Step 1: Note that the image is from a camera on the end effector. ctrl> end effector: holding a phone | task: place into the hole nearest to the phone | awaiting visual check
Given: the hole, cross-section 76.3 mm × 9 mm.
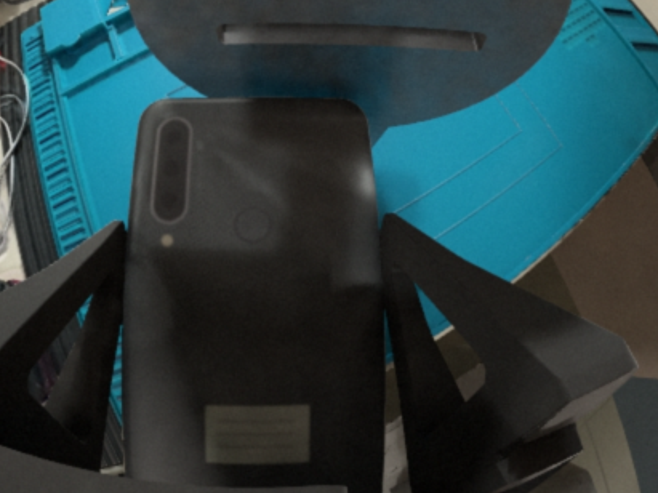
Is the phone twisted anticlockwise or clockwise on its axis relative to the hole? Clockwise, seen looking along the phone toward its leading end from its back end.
clockwise

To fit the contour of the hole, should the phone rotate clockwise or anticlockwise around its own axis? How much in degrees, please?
anticlockwise, 7°

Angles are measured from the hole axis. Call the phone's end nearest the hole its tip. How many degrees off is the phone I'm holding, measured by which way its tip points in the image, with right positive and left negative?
-5°

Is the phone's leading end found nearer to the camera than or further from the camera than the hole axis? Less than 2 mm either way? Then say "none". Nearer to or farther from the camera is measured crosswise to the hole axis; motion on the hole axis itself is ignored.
further

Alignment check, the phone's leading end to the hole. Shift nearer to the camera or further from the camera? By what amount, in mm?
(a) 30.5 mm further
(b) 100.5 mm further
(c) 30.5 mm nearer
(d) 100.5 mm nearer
c
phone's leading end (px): [253, 100]
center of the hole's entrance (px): [355, 35]
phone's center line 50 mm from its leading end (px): [253, 252]
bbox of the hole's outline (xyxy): [213, 24, 489, 52]
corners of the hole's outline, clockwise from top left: [213, 24], [489, 33], [479, 52], [219, 44]
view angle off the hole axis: 51°
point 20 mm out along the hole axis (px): [359, 99]
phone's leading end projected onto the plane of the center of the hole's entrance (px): [254, 88]
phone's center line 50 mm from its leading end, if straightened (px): [239, 252]
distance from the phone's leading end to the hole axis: 42.8 mm
